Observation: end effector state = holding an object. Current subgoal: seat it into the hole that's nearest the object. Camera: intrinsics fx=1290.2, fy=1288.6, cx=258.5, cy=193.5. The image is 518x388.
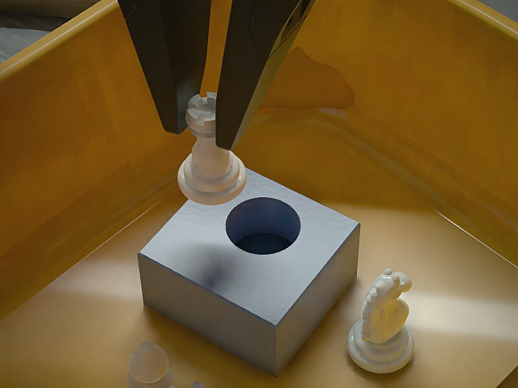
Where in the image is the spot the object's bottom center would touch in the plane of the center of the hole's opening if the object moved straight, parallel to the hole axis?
(215, 226)
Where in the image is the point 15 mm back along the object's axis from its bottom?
(209, 142)
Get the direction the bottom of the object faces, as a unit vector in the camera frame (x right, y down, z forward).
[0.02, 0.66, 0.75]
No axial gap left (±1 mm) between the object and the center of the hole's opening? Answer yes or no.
No
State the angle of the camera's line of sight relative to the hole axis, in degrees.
40
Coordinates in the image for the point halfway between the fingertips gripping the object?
(209, 133)
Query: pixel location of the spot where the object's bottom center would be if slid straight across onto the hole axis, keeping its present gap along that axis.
(262, 180)
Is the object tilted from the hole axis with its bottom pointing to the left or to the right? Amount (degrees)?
0°
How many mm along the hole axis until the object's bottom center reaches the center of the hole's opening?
18.8 mm
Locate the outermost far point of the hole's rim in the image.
(261, 197)
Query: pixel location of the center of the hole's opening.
(263, 225)
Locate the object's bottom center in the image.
(212, 181)
